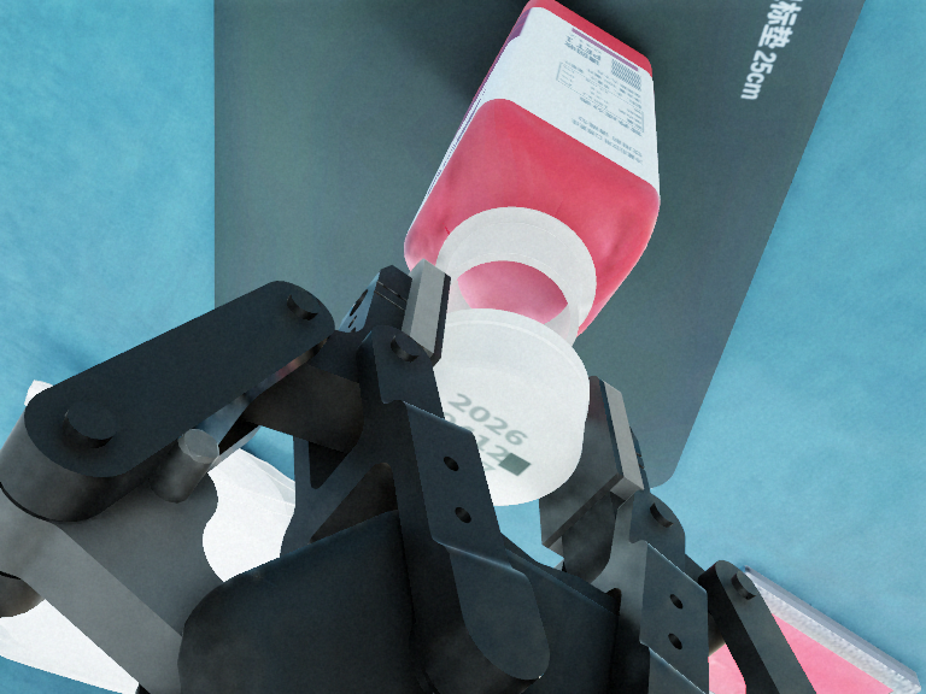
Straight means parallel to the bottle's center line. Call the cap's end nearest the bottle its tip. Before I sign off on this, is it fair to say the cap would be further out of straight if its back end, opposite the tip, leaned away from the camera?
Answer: Yes
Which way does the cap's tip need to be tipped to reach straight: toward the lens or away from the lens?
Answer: Away from the lens, by 7°.
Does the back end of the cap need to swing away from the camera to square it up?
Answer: No
